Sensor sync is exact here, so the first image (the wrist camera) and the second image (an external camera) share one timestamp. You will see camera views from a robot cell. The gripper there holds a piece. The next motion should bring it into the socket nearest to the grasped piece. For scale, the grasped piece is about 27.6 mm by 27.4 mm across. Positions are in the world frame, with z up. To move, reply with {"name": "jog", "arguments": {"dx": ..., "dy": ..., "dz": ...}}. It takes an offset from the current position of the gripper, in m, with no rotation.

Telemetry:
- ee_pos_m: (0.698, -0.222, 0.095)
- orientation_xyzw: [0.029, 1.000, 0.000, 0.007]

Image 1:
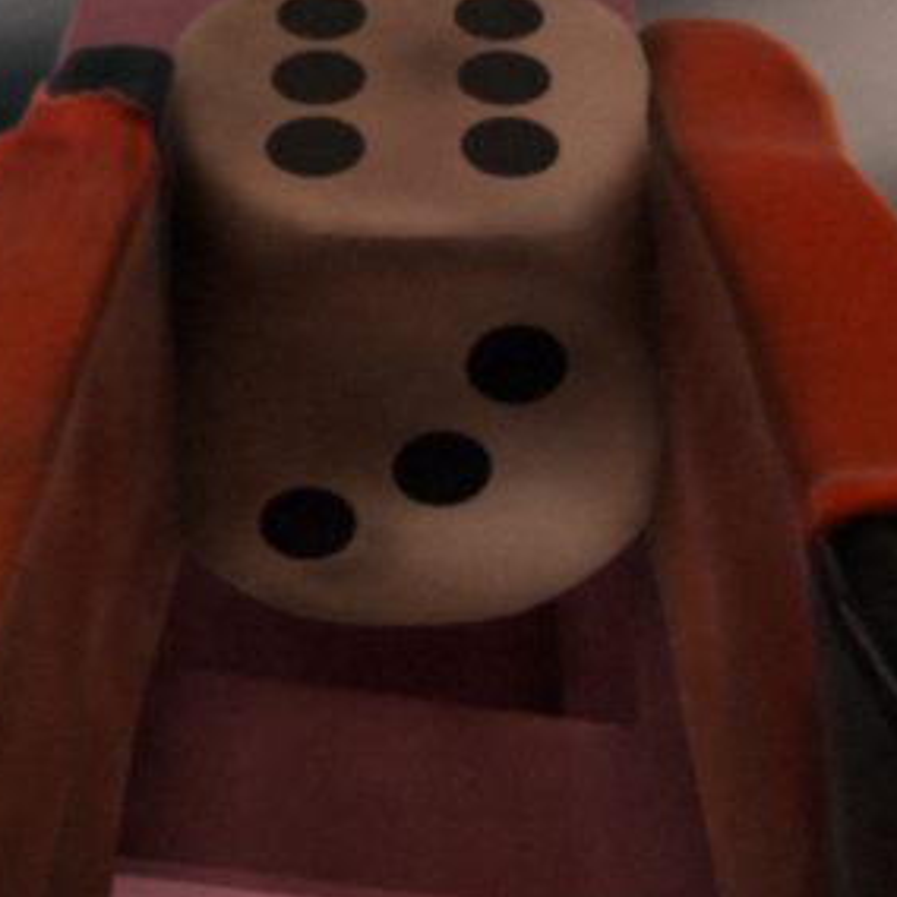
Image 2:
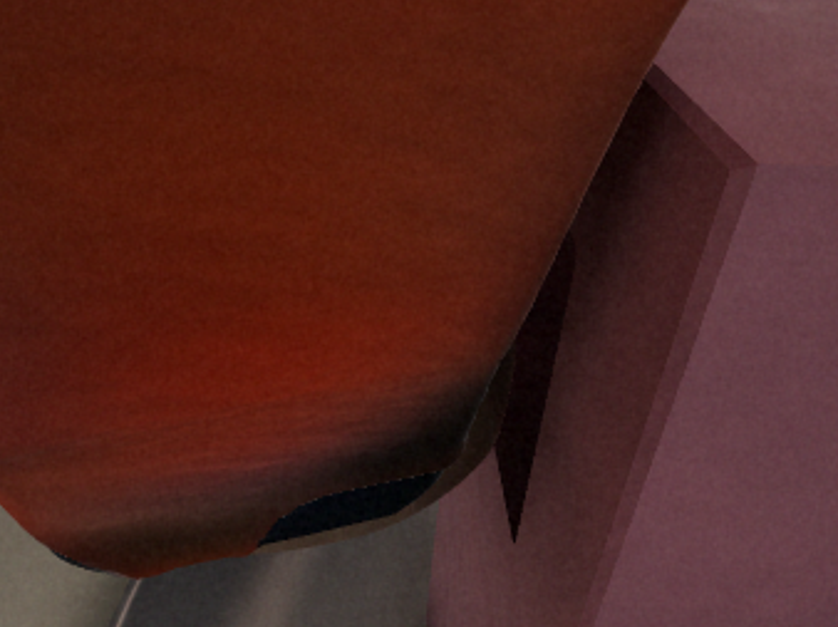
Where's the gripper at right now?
(0.698, -0.222, 0.095)
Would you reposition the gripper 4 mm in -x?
{"name": "jog", "arguments": {"dx": -0.004, "dy": 0.000, "dz": 0.000}}
